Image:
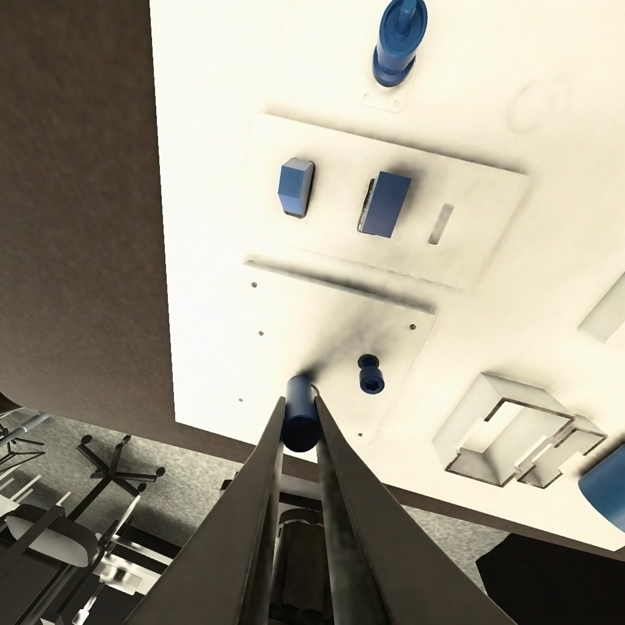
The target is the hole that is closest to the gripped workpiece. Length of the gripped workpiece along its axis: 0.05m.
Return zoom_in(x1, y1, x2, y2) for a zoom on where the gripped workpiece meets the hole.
zoom_in(220, 330, 390, 500)
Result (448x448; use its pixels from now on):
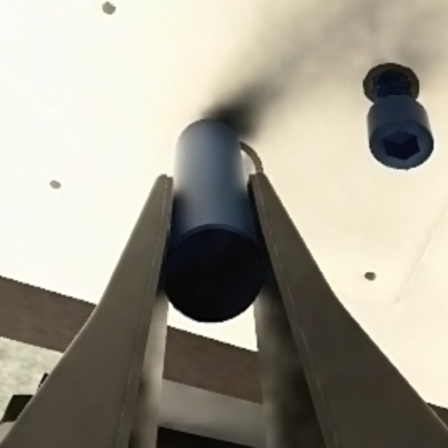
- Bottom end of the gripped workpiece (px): x=207, y=150
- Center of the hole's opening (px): x=222, y=169
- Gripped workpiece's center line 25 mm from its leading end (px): x=209, y=198
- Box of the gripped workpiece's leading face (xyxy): [175, 118, 240, 182]
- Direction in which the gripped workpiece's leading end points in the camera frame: [-0.08, -0.04, 1.00]
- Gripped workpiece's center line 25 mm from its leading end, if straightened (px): x=183, y=237
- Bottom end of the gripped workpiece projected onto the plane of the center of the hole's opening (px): x=211, y=136

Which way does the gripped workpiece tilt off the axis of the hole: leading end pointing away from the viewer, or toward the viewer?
Away

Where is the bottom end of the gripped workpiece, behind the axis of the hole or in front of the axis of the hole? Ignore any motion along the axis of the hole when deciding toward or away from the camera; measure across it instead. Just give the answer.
In front

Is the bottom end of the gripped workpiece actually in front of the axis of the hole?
Yes
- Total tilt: 24°
